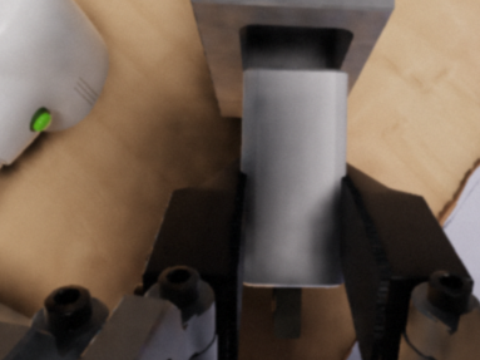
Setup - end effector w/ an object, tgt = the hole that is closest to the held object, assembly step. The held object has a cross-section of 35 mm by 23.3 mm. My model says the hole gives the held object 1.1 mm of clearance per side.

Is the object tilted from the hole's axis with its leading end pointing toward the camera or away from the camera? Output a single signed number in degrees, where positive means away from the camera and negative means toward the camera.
-13

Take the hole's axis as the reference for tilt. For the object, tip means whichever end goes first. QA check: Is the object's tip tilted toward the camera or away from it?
The tip is tilted 13° toward the camera.

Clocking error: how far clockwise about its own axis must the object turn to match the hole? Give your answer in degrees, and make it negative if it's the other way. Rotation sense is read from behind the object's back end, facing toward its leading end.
-1

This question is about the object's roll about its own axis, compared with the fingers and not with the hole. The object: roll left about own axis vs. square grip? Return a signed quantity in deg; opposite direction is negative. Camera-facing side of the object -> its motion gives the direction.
-1

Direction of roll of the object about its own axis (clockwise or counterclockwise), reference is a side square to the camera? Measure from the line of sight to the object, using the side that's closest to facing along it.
clockwise

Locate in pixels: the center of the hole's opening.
(292, 58)

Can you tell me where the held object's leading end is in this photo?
(291, 75)

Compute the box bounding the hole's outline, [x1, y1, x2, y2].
[238, 23, 356, 85]

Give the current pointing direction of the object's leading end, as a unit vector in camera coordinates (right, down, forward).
[0.02, -1.00, 0.04]

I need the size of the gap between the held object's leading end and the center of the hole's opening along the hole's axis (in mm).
4.2 mm

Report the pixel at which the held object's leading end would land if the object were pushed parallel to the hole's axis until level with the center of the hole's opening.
(292, 60)

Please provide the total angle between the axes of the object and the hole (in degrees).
13°
